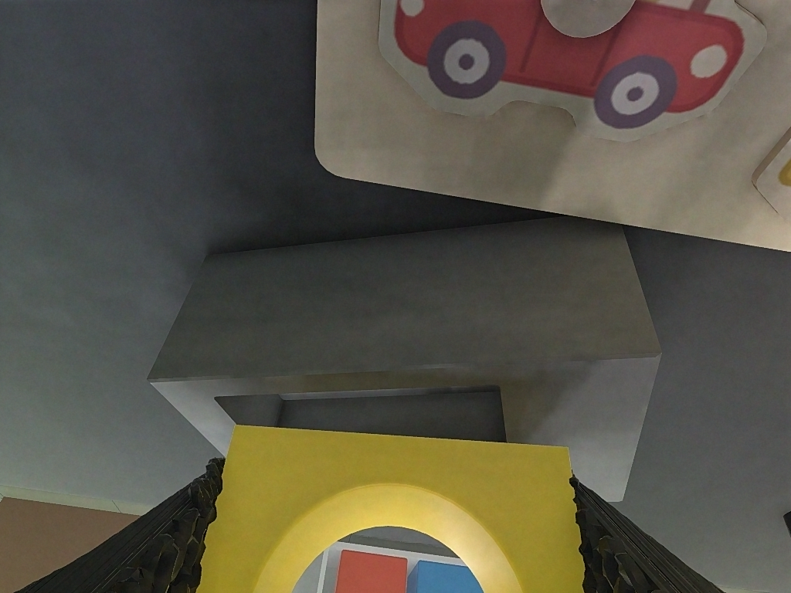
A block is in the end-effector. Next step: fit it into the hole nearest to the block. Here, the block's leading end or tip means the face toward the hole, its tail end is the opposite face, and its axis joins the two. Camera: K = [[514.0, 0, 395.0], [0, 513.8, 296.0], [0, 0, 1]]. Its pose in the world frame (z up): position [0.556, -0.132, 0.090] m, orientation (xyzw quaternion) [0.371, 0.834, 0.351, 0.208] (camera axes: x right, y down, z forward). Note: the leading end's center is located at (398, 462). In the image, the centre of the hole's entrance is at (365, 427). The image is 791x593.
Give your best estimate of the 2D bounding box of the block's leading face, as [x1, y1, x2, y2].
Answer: [233, 422, 569, 494]

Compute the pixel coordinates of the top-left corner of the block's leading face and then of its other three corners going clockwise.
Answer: (233, 422), (569, 444), (531, 494), (264, 475)

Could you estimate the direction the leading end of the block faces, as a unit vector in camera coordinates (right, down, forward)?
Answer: [0.06, -0.80, 0.60]

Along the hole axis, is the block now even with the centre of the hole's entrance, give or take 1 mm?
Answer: no

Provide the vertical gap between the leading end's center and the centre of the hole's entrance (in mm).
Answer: 10

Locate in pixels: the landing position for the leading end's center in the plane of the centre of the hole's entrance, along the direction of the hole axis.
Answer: (402, 418)

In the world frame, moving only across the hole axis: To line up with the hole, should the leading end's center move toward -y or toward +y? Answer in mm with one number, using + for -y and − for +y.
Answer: +3

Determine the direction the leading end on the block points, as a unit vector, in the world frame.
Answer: [-0.05, -0.07, -1.00]

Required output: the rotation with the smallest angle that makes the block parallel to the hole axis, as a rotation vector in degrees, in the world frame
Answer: [4, -3, 0]

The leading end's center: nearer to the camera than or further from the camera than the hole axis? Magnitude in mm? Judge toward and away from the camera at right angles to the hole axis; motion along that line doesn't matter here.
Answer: 6 mm nearer

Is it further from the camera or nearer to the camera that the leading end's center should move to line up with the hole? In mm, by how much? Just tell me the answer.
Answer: 6 mm further

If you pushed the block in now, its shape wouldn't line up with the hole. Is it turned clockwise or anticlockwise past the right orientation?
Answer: It's turned clockwise past it.

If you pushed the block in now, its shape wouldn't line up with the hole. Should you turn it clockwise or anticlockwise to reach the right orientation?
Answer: Turn it anticlockwise.

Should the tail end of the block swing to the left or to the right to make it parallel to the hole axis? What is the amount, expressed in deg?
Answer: 2° left
